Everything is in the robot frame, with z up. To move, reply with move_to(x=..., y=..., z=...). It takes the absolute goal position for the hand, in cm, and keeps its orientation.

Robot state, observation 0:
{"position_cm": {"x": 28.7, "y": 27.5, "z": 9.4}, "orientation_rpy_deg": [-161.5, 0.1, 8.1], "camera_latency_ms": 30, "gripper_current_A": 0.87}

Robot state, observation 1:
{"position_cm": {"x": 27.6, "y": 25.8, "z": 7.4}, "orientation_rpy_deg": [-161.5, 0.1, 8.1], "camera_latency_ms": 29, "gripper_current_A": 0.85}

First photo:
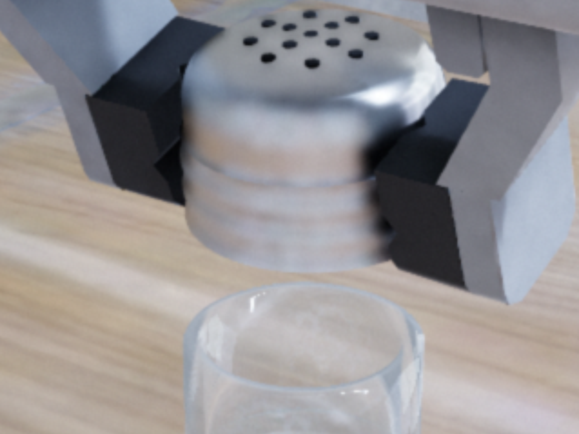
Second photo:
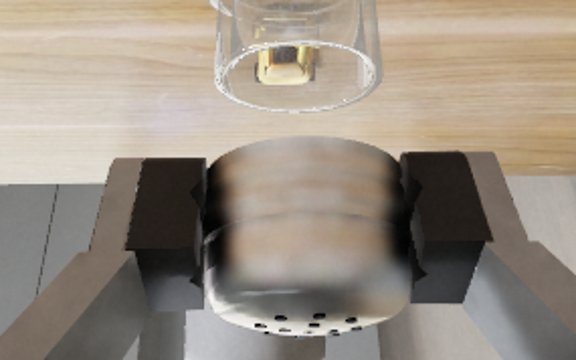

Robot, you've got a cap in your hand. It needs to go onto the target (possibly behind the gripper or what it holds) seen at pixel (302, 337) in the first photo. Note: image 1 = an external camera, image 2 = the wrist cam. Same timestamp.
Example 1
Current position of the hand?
{"x": 27.6, "y": 25.8, "z": 7.4}

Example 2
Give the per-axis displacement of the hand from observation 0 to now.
{"x": -1.1, "y": -1.7, "z": -2.0}

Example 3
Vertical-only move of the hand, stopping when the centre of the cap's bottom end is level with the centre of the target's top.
move_to(x=27.6, y=25.8, z=5.7)

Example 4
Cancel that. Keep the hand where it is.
move_to(x=27.6, y=25.8, z=7.4)
